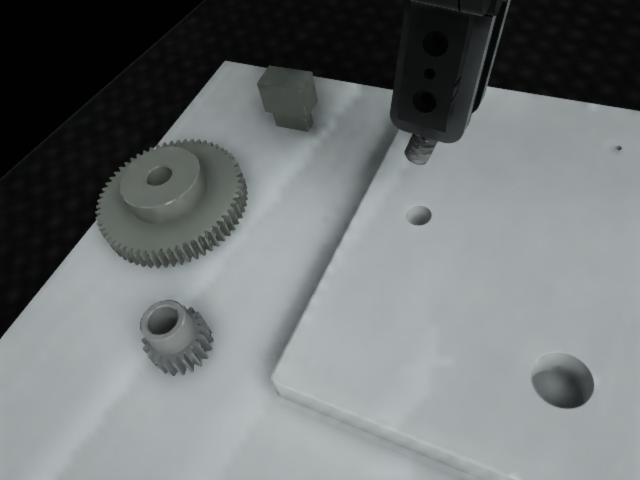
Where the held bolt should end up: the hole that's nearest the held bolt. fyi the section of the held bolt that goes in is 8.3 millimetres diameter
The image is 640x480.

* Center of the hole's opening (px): [418, 215]
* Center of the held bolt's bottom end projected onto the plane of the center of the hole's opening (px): [417, 209]
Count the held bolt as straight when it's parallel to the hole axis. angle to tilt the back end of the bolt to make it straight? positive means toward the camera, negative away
+7°
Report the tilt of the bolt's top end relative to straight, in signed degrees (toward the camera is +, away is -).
-7°
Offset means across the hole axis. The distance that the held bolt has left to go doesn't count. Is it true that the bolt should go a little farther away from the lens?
No
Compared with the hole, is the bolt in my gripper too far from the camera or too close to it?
It's too far from the camera.
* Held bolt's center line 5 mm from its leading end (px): [421, 145]
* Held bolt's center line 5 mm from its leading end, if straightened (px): [415, 145]
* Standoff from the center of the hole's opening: 27.5 mm
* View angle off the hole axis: 38°
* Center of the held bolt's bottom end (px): [415, 156]
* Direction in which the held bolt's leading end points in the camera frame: [-0.24, 0.64, 0.73]
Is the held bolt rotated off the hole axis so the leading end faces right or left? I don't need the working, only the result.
Left
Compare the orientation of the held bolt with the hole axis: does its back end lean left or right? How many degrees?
22° right
